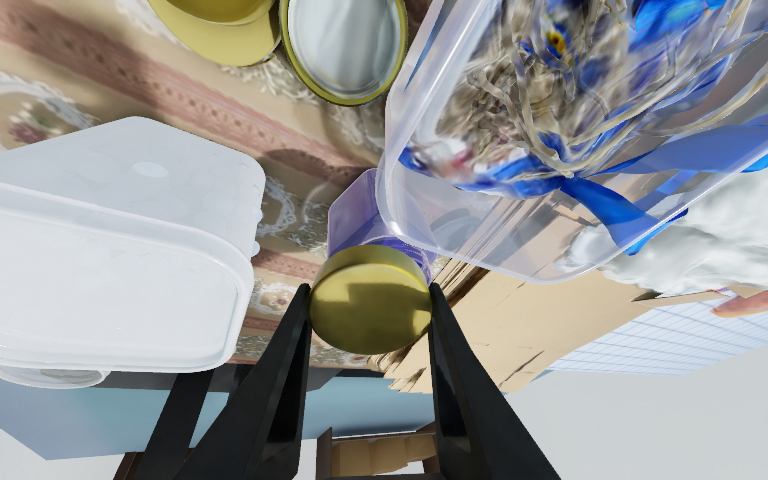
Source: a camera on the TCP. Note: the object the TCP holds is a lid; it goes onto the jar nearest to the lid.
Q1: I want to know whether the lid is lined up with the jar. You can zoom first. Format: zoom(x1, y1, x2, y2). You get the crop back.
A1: zoom(220, 110, 500, 390)
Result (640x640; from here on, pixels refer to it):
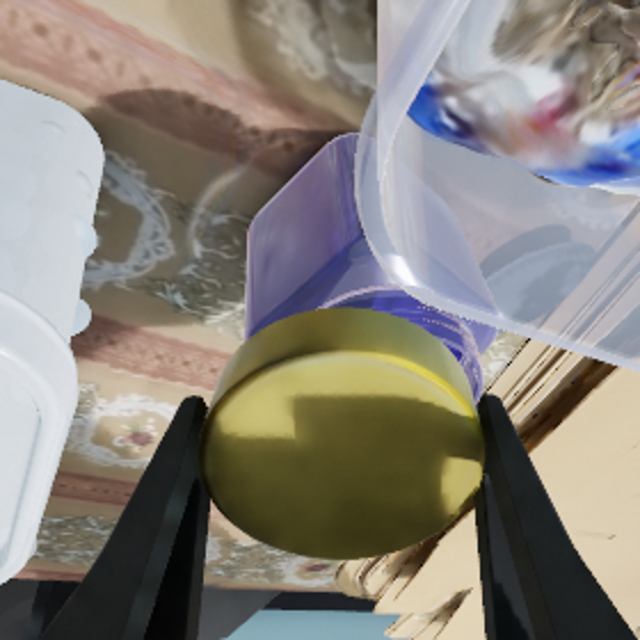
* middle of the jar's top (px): [389, 401]
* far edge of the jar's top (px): [396, 453]
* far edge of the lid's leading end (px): [359, 505]
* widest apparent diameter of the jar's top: 195 px
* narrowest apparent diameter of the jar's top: 117 px
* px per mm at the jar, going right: 3.7
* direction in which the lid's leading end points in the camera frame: [-0.03, -0.49, 0.87]
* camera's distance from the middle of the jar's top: 15.4 cm
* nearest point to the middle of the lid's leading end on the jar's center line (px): [401, 455]
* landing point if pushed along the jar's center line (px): [336, 361]

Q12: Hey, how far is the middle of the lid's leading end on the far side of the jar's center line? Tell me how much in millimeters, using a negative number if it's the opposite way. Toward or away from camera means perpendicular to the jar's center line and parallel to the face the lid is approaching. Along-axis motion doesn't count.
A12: -19.7

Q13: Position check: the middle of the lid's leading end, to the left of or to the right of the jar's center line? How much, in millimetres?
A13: left, 11.6 mm

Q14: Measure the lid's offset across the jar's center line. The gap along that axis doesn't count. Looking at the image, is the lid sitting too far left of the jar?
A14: Yes

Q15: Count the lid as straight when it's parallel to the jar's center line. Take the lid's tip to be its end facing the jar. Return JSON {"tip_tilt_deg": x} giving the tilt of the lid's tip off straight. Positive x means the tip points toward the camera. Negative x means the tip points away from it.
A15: {"tip_tilt_deg": -14}

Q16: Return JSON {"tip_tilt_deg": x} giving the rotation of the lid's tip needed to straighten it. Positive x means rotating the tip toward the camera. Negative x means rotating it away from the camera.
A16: {"tip_tilt_deg": 14}
